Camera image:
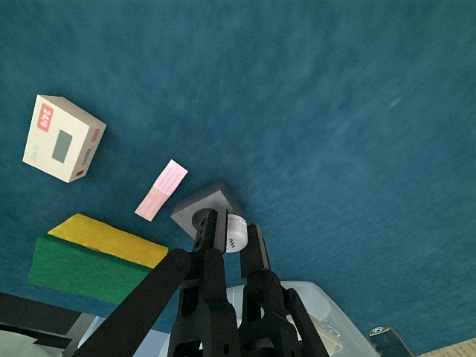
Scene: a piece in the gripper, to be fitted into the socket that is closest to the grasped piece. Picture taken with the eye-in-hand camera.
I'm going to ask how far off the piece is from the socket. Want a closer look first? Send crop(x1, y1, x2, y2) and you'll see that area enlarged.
crop(160, 150, 300, 290)
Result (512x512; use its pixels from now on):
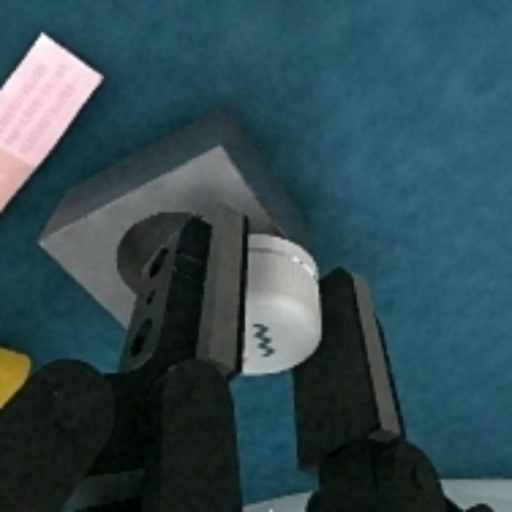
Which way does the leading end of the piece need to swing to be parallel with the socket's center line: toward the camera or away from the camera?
away
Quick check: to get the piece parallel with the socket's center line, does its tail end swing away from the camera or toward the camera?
toward
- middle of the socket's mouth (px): [181, 263]
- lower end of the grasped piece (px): [255, 277]
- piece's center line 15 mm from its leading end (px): [252, 334]
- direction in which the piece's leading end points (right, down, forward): [-0.01, -0.56, 0.83]
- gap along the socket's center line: 5.6 mm
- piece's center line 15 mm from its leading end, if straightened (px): [254, 327]
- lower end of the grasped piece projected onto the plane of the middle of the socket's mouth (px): [255, 260]
